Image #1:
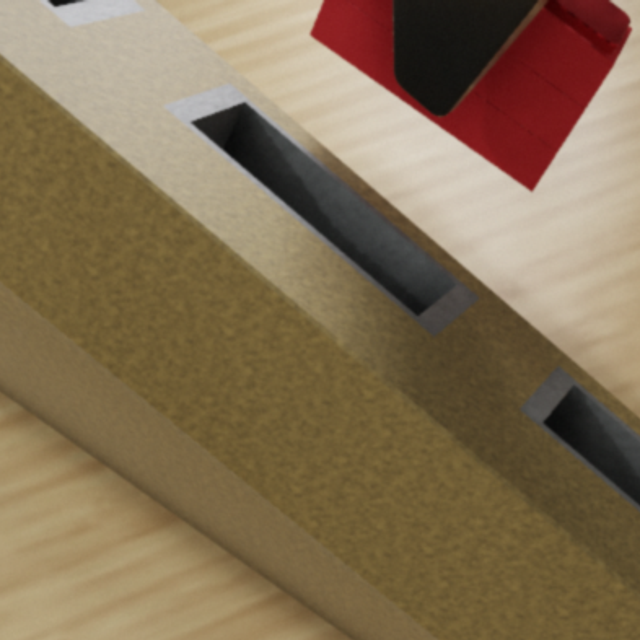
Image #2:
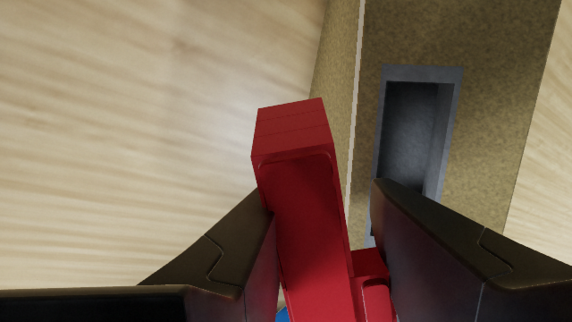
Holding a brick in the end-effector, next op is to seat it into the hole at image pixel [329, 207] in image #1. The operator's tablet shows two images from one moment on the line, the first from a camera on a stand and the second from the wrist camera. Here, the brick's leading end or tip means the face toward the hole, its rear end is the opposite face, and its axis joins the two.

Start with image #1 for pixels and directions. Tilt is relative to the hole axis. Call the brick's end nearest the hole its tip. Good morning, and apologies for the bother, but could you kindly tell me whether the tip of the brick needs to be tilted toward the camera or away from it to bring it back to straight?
Toward
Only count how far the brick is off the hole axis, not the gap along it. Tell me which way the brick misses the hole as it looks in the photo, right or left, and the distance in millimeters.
Right, 6.8 millimeters
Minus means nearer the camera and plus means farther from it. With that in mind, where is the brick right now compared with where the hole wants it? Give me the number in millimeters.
+28.1 mm
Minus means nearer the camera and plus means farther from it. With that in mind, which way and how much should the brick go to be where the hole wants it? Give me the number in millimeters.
-28.1 mm
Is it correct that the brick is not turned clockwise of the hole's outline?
Yes
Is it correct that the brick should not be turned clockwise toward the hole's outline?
No
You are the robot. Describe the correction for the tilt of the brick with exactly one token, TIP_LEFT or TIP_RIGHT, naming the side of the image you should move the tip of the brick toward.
TIP_LEFT
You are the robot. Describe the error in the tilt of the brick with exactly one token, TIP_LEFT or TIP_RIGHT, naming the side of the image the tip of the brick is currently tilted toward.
TIP_RIGHT
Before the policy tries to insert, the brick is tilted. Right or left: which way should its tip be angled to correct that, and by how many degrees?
Left, 2 degrees
